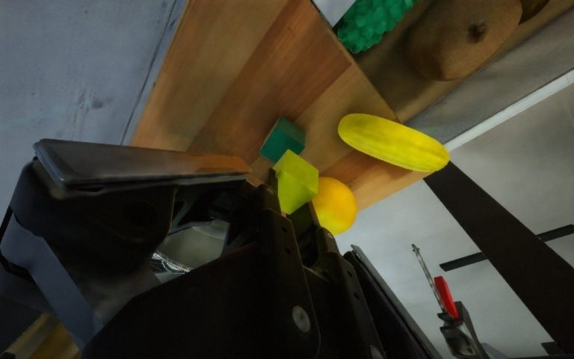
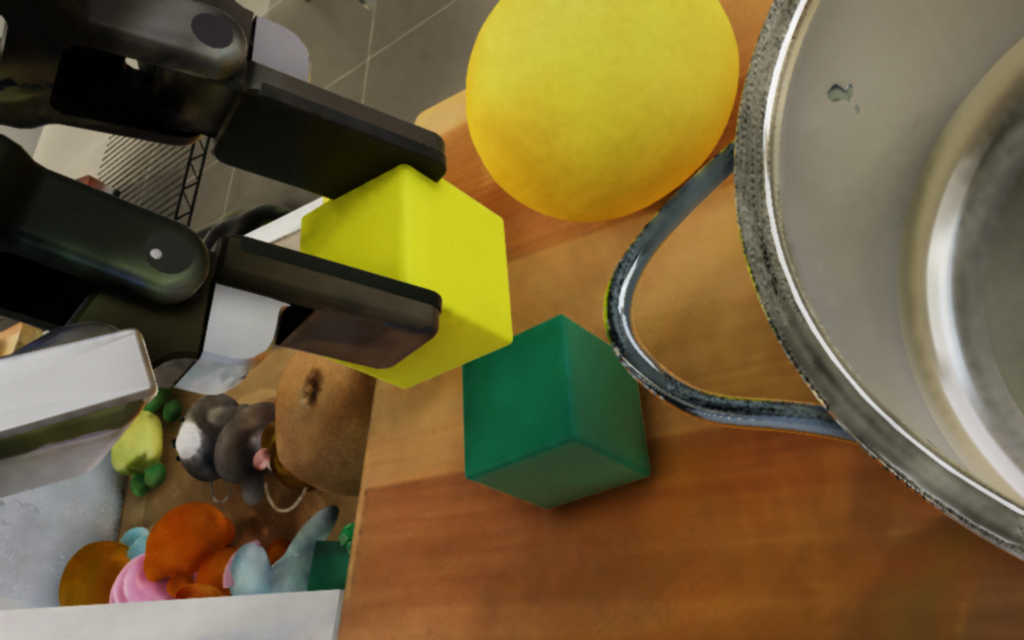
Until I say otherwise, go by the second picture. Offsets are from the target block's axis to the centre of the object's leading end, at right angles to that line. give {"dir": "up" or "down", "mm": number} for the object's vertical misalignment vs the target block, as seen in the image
{"dir": "up", "mm": 10.8}

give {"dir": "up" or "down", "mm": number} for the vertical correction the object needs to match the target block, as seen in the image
{"dir": "down", "mm": 10.8}

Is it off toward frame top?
Yes

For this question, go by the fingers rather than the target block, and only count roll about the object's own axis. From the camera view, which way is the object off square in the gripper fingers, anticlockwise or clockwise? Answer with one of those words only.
anticlockwise

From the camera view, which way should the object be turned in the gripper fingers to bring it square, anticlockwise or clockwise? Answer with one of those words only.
clockwise

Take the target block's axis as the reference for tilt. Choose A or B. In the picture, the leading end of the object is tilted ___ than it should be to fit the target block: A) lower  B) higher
B

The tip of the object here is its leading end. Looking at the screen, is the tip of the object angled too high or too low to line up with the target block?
Too high

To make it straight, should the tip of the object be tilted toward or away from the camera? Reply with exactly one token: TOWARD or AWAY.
TOWARD

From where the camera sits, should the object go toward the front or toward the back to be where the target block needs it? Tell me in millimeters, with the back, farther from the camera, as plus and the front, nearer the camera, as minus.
-8.9 mm

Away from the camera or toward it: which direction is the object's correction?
Toward the camera.

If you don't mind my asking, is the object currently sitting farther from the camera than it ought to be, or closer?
farther
